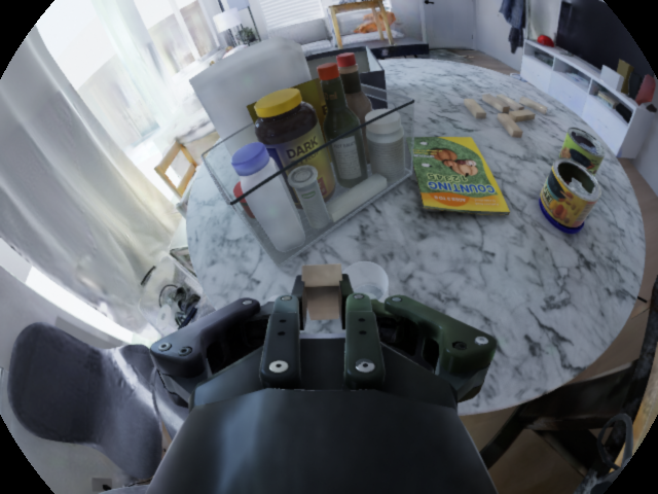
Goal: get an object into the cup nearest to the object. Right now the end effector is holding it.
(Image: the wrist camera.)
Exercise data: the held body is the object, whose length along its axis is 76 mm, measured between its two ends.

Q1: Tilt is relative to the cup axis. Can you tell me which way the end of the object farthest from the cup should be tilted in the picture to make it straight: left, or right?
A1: Left

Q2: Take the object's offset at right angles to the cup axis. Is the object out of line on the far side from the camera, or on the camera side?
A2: On the camera side, 15 mm.

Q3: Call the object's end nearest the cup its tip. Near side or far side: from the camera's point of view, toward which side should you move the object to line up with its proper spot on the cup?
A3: Far side

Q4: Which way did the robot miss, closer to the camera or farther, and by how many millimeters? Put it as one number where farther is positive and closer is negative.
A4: -15 mm

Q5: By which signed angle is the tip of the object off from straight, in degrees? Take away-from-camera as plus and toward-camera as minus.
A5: +7°

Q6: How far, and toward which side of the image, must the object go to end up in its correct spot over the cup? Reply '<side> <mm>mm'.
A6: right 43mm
